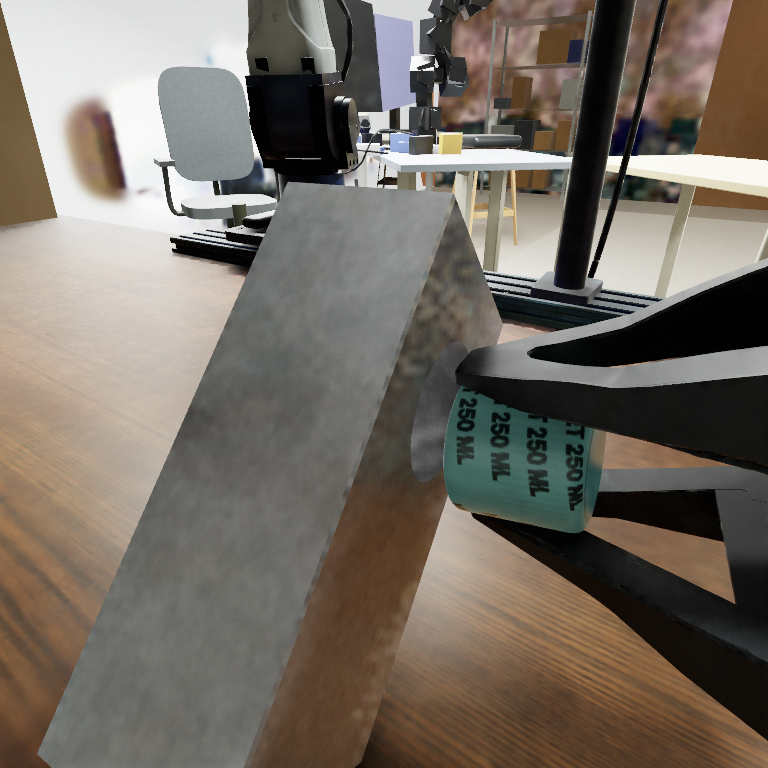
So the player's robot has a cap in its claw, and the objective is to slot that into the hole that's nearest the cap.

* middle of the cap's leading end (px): (468, 437)
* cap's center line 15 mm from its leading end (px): (532, 448)

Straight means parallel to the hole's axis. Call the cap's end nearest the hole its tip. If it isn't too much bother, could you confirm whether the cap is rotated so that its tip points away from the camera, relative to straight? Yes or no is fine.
Yes

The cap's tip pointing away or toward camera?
away
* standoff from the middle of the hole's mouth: 6 mm
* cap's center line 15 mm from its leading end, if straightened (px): (531, 456)
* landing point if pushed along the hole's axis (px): (443, 430)

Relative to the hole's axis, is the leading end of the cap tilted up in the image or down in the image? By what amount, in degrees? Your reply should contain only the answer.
6° down

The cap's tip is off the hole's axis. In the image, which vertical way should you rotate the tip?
Up
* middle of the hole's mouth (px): (443, 412)
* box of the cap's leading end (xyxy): [439, 368, 492, 507]

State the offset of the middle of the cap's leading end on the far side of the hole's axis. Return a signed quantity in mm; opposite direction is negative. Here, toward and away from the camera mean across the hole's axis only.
4
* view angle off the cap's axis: 70°
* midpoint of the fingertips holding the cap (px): (479, 434)
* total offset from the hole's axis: 6 mm
